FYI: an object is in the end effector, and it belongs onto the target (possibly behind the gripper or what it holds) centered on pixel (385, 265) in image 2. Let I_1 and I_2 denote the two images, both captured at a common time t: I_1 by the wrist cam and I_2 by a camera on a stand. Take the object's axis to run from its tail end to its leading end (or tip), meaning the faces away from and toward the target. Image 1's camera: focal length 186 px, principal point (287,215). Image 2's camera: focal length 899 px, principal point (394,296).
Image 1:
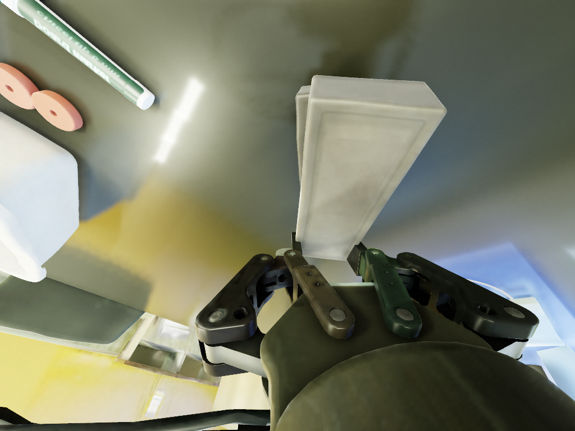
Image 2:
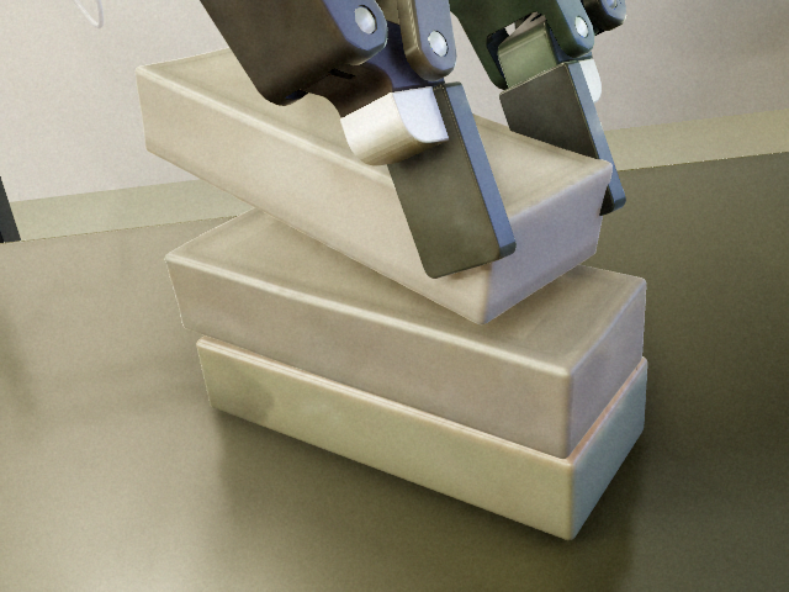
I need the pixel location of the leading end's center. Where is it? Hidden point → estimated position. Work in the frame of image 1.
(335,186)

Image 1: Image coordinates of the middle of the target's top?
(329,186)

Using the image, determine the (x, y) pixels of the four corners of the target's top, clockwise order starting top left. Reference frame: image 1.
(292,94), (382,87), (350,238), (303,236)

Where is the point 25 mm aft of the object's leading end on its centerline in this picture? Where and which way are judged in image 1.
(337,214)

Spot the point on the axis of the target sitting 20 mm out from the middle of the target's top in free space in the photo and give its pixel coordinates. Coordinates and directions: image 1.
(329,202)

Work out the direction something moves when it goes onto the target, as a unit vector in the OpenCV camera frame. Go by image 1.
[0.16, -0.70, 0.70]

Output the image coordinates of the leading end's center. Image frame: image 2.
(352,200)

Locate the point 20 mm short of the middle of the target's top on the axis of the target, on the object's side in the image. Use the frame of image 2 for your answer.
(378,199)

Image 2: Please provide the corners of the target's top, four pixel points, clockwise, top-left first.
(157,257), (268,195), (649,275), (566,373)

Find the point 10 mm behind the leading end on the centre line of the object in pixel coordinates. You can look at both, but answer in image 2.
(353,166)

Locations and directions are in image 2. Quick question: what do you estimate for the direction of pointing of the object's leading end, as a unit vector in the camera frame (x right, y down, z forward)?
[-0.05, 0.84, 0.54]

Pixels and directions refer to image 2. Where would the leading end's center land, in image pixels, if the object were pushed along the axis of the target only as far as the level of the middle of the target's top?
(358,252)

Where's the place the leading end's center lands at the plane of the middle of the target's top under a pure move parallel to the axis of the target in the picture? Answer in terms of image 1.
(334,173)

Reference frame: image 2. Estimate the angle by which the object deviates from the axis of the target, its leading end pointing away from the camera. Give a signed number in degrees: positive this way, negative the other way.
+4

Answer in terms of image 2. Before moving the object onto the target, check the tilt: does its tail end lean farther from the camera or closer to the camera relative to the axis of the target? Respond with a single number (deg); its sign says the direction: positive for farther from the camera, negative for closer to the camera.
-4

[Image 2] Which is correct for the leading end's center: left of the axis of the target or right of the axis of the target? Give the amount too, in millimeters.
left, 7.1 mm

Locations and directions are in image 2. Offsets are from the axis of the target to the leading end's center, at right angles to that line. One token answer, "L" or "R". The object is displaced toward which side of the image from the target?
L

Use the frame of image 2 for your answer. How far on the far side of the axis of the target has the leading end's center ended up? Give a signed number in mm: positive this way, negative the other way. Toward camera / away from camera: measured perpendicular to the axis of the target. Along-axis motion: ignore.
+9.9

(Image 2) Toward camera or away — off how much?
9.9 mm away from the camera.

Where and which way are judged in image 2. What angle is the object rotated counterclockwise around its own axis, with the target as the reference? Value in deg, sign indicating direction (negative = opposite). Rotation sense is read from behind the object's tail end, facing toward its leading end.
-8

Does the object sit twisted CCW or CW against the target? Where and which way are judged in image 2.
It sits twisted 8° CW.

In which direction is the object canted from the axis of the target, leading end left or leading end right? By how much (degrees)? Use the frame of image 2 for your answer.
left, 7 degrees

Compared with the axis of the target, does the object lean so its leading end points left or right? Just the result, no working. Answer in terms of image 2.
left

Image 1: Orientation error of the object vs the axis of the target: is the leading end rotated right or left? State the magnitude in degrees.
left, 1 degree

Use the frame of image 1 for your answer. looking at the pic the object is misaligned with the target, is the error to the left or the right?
to the right
